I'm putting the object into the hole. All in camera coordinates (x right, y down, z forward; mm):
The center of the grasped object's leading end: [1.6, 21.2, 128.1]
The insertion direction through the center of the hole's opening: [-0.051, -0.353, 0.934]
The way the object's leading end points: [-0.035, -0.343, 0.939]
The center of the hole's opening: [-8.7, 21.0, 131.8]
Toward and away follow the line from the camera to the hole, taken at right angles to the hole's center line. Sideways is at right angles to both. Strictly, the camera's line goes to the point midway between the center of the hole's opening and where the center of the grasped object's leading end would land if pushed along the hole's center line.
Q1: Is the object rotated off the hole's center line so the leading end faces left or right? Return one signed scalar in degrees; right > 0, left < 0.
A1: 1
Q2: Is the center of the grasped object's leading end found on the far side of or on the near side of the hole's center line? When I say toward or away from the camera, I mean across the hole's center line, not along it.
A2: near side
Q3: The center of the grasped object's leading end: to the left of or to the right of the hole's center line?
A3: right
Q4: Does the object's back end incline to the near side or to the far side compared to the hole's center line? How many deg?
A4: near side, 1°
